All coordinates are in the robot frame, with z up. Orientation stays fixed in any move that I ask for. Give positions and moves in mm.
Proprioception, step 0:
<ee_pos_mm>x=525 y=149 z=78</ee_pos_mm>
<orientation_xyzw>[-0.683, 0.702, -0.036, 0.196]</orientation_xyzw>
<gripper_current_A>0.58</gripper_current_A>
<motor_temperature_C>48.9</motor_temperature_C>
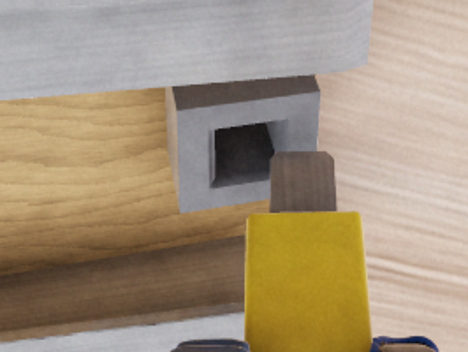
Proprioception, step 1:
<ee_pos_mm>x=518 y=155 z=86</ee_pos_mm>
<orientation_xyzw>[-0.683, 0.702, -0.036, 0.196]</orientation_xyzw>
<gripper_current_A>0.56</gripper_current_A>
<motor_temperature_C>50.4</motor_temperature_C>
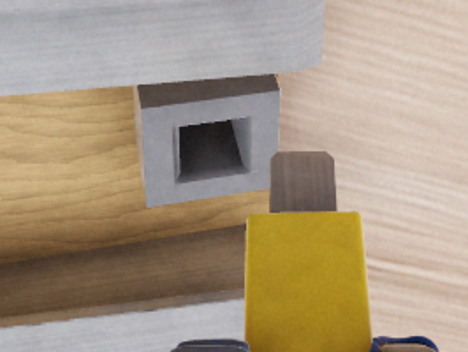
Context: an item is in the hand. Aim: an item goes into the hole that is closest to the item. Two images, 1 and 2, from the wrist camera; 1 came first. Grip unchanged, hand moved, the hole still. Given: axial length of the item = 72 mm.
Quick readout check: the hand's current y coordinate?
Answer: 155
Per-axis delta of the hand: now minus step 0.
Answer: x=-7 y=6 z=8
